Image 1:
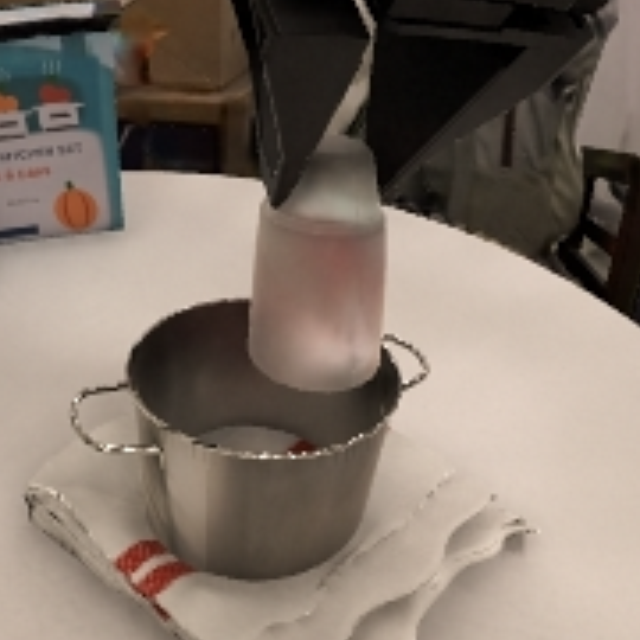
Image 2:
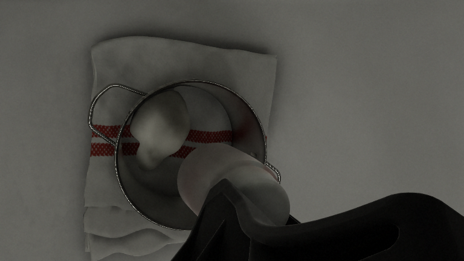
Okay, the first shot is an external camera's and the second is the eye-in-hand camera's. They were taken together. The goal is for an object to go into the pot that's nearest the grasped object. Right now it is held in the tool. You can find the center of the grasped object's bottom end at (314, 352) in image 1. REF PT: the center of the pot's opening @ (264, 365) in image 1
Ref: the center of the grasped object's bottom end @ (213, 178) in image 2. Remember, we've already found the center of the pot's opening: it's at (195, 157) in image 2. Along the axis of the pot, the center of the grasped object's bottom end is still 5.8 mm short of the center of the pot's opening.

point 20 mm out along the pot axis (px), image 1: (267, 314)
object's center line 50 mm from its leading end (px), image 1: (330, 216)
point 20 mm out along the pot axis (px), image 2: (202, 164)
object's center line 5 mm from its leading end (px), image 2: (215, 181)
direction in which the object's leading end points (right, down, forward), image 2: [-0.28, -0.15, 0.95]
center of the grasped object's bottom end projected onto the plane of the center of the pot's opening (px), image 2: (211, 176)
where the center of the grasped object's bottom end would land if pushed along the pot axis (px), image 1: (312, 366)
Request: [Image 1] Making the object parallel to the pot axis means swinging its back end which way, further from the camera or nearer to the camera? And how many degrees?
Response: further, 2.0°
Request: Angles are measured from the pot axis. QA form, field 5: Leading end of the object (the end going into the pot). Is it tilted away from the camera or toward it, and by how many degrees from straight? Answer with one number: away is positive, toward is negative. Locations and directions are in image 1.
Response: 2.0°
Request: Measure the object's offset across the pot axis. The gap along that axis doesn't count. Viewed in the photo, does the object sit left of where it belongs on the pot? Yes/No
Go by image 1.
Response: No
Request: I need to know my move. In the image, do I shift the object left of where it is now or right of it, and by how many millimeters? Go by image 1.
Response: Left of it, 16.4 mm
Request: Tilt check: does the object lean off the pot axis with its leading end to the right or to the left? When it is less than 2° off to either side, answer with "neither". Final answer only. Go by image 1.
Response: neither
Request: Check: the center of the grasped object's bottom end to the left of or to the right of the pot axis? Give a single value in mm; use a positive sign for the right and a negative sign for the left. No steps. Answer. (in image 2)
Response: 10.4
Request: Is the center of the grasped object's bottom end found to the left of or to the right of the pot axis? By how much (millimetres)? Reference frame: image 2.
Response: right, 10.4 mm
